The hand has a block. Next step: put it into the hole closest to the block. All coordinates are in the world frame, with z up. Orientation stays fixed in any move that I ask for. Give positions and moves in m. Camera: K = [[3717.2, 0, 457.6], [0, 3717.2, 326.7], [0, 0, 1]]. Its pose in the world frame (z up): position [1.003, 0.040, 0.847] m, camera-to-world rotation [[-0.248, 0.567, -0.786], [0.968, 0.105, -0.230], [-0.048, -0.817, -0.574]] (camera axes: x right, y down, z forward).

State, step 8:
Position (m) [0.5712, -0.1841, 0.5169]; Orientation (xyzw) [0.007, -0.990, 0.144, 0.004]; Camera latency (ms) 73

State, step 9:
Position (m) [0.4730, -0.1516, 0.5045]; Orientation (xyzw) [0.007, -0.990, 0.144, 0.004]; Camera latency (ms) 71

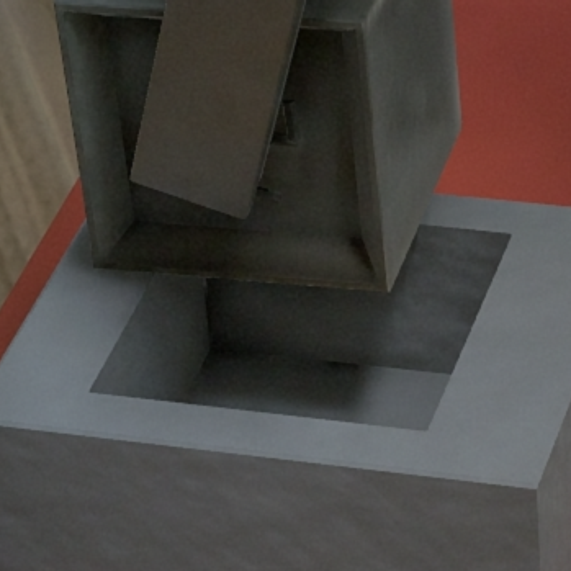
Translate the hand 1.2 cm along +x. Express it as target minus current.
[0.0120, 0.0000, 0.0000]
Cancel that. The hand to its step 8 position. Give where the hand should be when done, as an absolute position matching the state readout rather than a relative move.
[0.5712, -0.1841, 0.5169]
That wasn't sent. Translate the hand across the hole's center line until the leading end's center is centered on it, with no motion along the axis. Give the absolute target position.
[0.5048, -0.1380, 0.5045]
